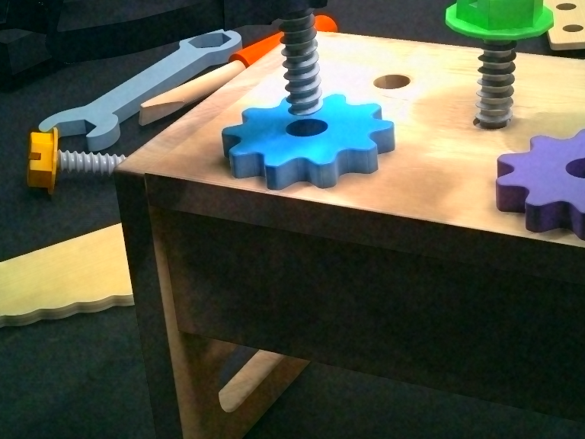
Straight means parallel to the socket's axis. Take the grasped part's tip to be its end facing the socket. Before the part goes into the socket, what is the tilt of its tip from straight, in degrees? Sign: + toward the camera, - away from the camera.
-3.5°
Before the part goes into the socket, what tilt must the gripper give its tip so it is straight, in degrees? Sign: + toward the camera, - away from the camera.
+3.5°
